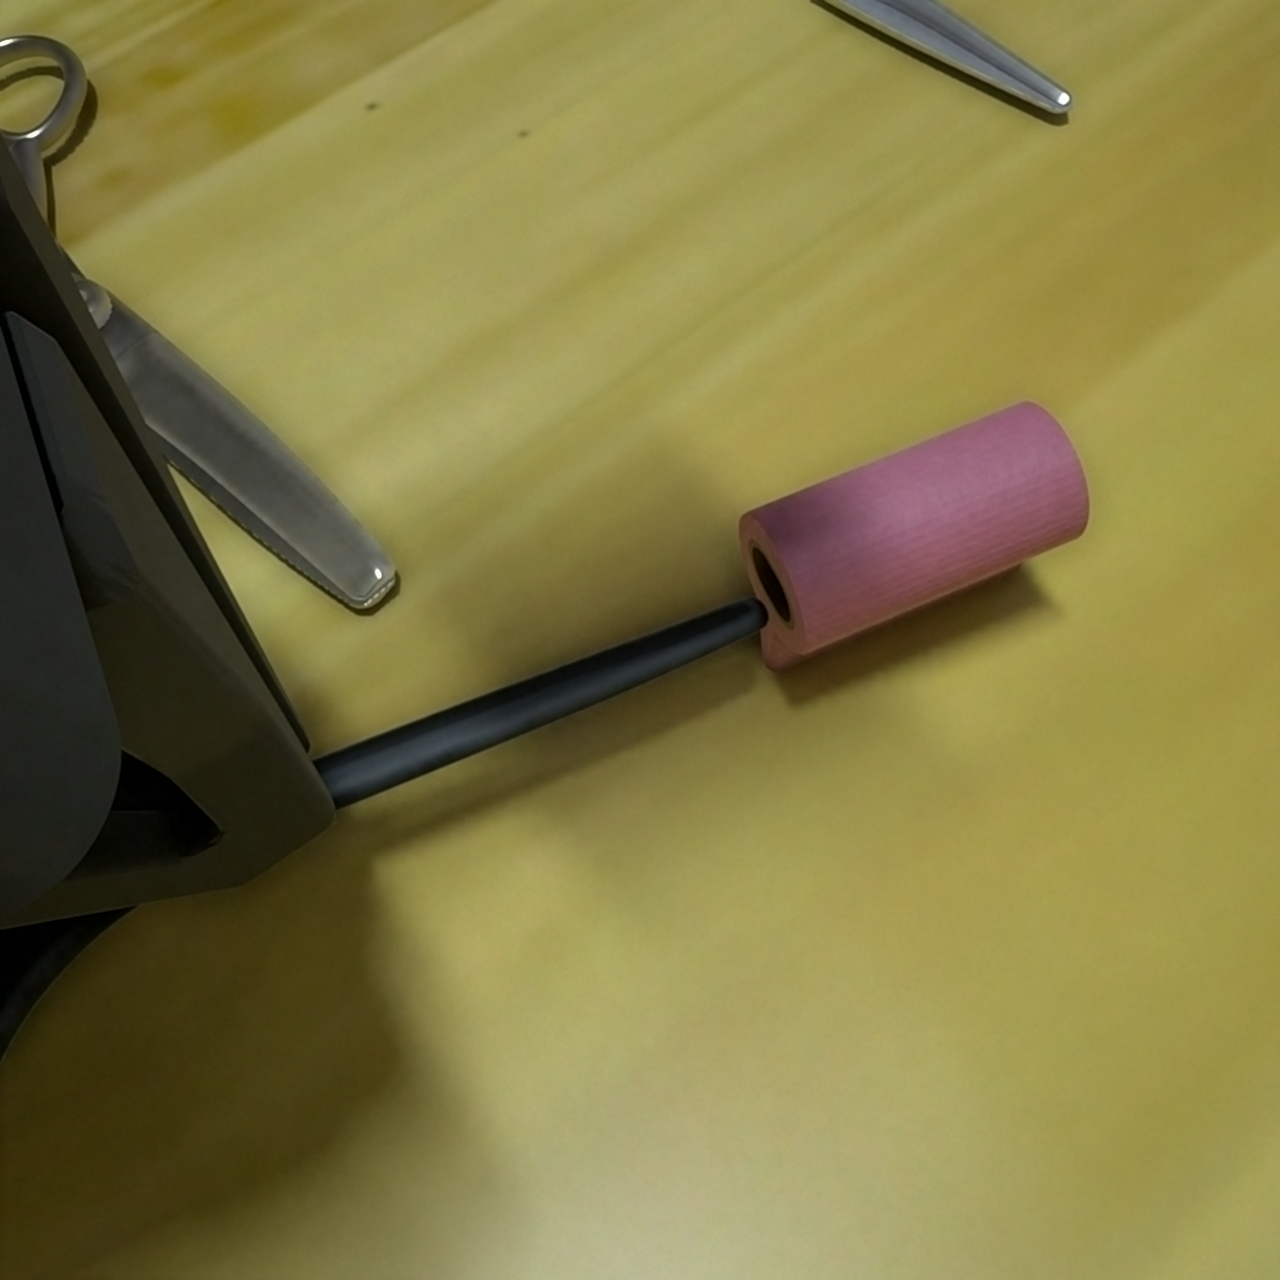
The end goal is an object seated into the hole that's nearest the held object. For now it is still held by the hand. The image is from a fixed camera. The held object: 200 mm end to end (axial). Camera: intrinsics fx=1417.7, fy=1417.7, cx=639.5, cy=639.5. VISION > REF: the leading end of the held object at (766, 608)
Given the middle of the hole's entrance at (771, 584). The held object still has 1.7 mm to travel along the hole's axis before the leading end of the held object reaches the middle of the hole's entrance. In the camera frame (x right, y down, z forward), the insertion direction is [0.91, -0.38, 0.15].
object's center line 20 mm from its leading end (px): (608, 670)
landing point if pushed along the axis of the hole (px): (779, 603)
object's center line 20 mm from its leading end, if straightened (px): (609, 673)
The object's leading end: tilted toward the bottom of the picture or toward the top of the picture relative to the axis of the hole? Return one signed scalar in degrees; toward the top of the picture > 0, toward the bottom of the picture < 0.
-1
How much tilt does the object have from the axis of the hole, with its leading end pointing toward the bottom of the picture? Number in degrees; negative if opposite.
+1
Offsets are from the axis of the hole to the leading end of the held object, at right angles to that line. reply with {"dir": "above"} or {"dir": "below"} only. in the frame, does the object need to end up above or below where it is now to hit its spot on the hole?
{"dir": "above"}
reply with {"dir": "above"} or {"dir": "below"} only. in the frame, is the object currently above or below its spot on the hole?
{"dir": "below"}
